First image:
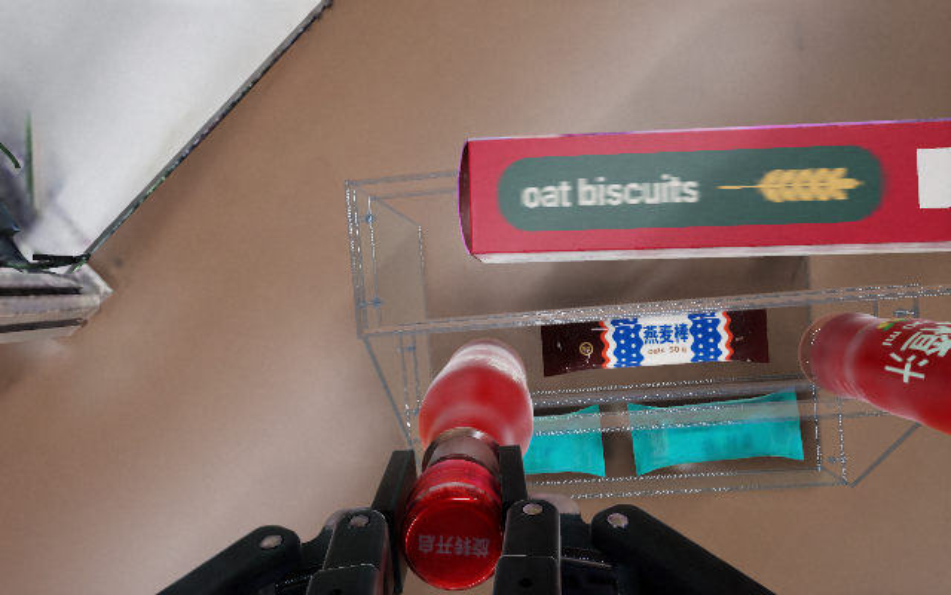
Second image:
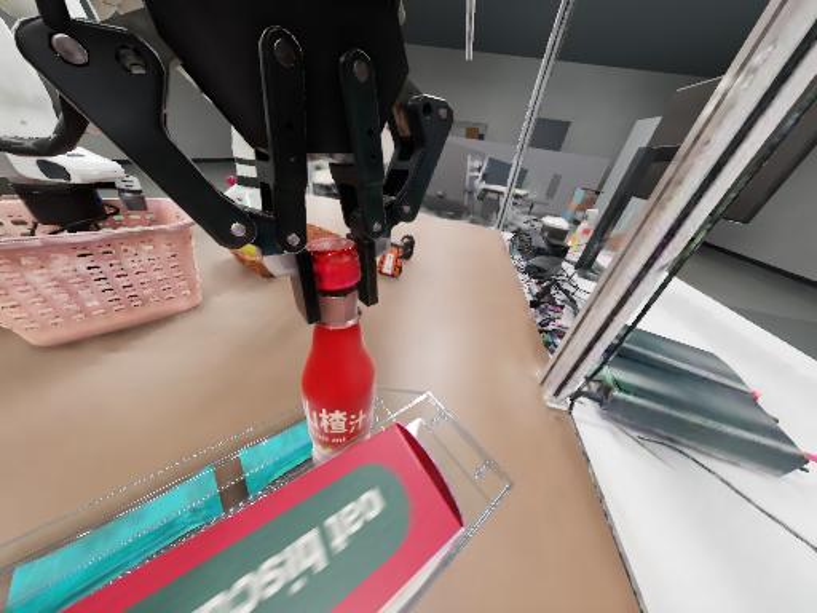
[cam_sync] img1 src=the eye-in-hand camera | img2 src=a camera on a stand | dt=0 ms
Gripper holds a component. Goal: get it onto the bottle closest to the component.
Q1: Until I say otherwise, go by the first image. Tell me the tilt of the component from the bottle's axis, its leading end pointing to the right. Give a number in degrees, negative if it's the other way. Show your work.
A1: Leading end at [456, 504]
10 mm back along its center line: [455, 524]
If it were straight, that would be at [452, 521]
The difference has a component of 3.4 px to the right
At about 3.72 px/mm, that's 3.4 / 3.72 = 0.9 mm
Its back end leans asin(0.9 / 10) = 5° that way, so its leading end points to the left
Final answer: -5

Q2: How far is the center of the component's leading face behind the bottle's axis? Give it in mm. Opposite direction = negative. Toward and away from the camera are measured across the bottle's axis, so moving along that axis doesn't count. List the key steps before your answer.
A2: The first image: leading end at [456, 504], bottle at [458, 492]
The second image: leading end at [335, 278], bottle at [336, 286]
Let g be the gap along the axis, d the offset away from the first image's camera, and s the offset to the right in the first image
s ≈ 0.3 mm
In the first image it looks 3.3 mm out along the axis: 0.41 g + 0.91 d = 3.3
In the second image it looks 4.6 mm out along the axis: 0.87 g + 0.49 d - 0.04 s = 4.6
Solving: g = 4.4 mm, d = 1.7 mm
Final answer: 1.7
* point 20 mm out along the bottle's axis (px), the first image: [450, 525]
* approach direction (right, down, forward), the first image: [0.07, -0.03, 1.00]
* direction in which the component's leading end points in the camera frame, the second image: [-0.02, 0.85, 0.52]
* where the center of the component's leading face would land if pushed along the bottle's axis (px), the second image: [335, 285]
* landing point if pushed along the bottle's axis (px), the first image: [458, 498]

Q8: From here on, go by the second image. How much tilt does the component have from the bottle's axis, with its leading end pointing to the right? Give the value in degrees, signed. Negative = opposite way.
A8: 5

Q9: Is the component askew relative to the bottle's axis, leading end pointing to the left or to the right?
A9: right
